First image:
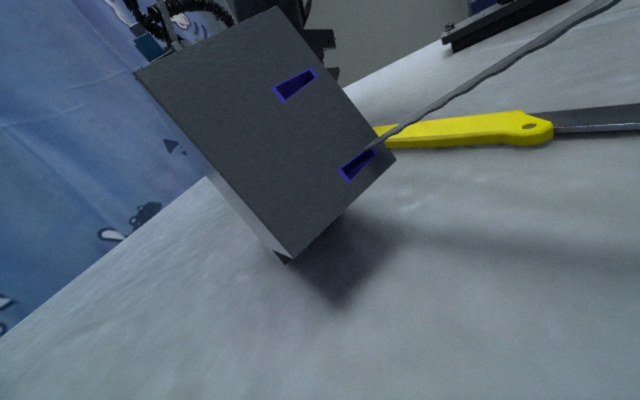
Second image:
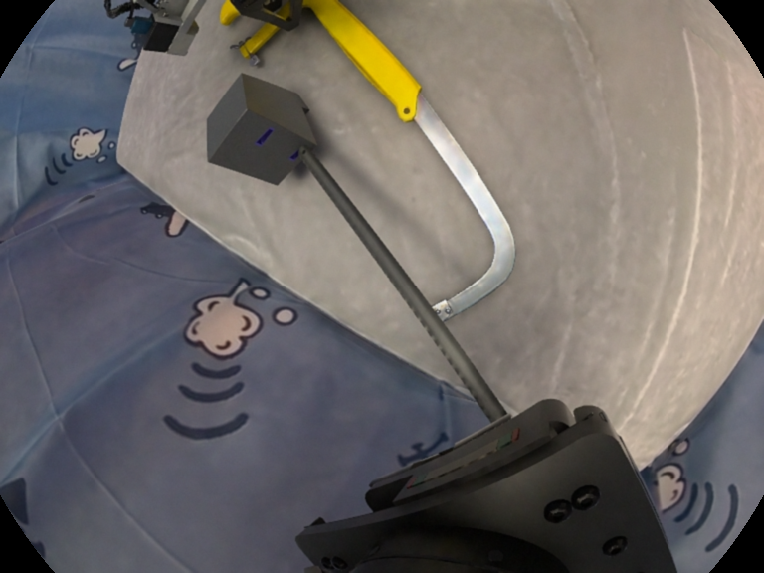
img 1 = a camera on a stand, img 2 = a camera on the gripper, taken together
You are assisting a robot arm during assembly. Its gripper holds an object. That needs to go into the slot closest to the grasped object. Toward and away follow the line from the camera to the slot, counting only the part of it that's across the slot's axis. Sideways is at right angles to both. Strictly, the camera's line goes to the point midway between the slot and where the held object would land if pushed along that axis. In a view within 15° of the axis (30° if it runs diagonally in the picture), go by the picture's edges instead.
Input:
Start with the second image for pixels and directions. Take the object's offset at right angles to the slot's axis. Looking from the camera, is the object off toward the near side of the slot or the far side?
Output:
Near side

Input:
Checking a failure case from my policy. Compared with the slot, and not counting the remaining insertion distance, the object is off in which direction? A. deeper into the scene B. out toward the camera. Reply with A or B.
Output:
B

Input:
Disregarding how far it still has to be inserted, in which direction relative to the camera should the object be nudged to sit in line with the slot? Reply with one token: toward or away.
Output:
away

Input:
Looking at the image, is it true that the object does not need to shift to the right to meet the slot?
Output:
Yes

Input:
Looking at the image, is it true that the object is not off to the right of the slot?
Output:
No

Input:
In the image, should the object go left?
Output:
Yes

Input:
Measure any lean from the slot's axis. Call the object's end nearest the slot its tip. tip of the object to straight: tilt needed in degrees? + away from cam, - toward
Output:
-3.0°

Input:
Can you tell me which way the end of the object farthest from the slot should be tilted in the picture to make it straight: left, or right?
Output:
Left

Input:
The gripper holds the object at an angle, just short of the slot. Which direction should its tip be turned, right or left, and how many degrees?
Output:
Right, 11.4 degrees
